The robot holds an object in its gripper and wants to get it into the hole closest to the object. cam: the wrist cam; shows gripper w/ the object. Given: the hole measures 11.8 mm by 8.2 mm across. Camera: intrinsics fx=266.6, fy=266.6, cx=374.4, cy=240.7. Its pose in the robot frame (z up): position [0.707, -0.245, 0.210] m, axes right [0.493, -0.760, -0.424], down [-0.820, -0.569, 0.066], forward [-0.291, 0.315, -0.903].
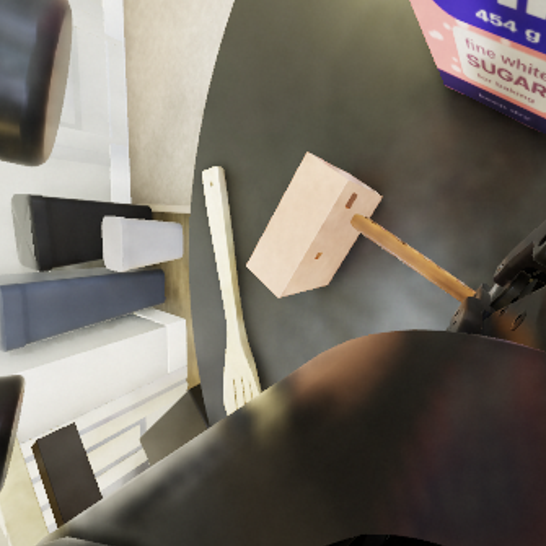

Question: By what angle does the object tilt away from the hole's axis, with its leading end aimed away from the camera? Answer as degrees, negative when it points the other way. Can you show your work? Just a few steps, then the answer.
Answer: If it were straight, the object would be seen about 65° from end-on
It's seen about 69° from end-on
Its back end leans 69 - 65 = 4° away from the camera, so its leading end points towards the camera
=> -4

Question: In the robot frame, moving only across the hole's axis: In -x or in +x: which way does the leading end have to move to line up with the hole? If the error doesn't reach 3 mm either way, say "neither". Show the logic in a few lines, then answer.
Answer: Move down in the image ≈ -8.2 mm, along [-0.97, 0.00, 0.26]
Move away from the camera ≈ 2.4 mm, along [-0.26, 0.00, -0.97]
x: -8.2 × -0.97 + 2.4 × -0.26 = 7.3 mm
=> +x

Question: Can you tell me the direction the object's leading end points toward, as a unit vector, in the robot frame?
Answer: [-0.01, 1.00, 0.08]

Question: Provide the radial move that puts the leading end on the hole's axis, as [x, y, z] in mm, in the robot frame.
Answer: [7.3, 0.0, -4.4]

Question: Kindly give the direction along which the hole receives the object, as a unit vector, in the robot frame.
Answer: [0.00, 1.00, 0.00]

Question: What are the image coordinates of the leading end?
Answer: [353, 217]

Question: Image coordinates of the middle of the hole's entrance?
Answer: [351, 200]

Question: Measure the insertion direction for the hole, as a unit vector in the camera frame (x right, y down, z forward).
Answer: [-0.76, -0.57, 0.31]

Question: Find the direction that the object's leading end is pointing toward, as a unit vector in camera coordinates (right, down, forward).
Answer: [-0.79, -0.56, 0.25]

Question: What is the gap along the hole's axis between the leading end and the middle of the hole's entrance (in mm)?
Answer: 9.8 mm

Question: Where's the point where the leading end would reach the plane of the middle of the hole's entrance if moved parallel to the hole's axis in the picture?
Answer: [343, 209]
